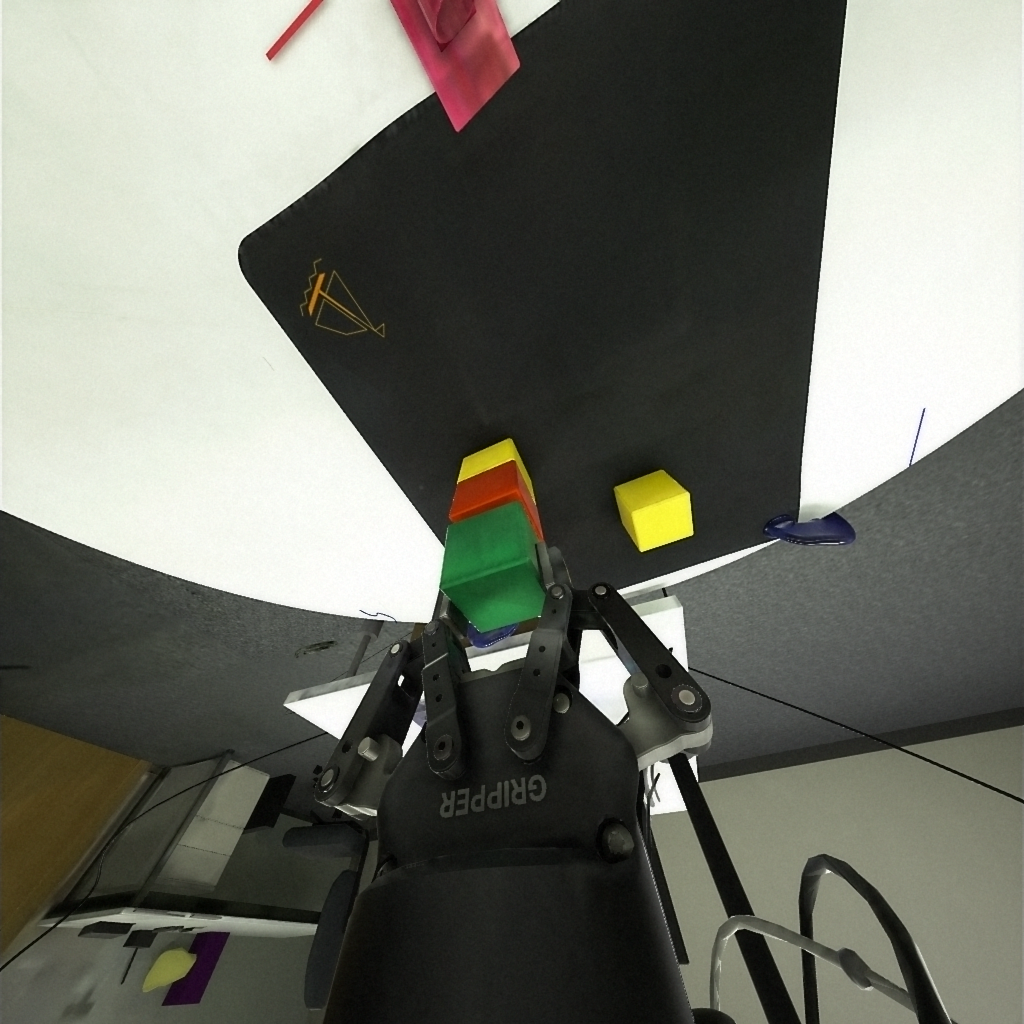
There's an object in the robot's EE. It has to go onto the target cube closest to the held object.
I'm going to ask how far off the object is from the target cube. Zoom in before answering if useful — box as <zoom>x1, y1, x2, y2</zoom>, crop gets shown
<zoom>410, 410, 610, 610</zoom>
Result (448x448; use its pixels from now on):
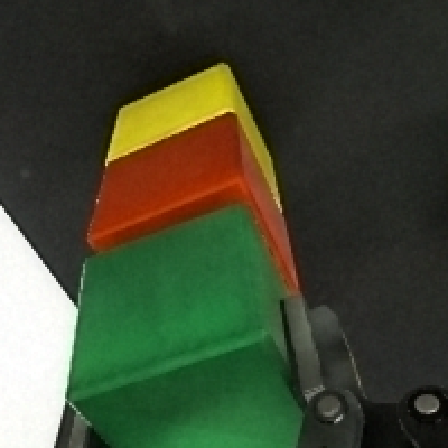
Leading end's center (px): [197, 286]
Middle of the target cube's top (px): [197, 272]
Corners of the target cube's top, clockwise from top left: [85, 239], [241, 177], [300, 303], [160, 352]
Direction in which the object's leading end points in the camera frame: [-0.07, -0.61, 0.79]
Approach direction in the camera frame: [-0.04, -0.53, 0.84]
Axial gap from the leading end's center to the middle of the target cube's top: 3.1 mm
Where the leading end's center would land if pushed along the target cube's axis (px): [197, 280]
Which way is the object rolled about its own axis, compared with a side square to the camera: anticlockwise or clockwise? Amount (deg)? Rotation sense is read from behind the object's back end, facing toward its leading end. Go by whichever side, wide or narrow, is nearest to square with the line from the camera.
Anticlockwise, 21.2 deg
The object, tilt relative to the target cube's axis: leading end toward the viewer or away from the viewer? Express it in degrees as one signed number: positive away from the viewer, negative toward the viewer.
-5.6
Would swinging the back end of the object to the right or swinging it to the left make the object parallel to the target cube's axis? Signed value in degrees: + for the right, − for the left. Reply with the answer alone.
-2.0
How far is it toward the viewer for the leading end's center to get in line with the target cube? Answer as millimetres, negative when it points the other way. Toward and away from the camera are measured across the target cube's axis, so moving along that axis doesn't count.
2.9
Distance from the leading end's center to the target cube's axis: 2.9 mm
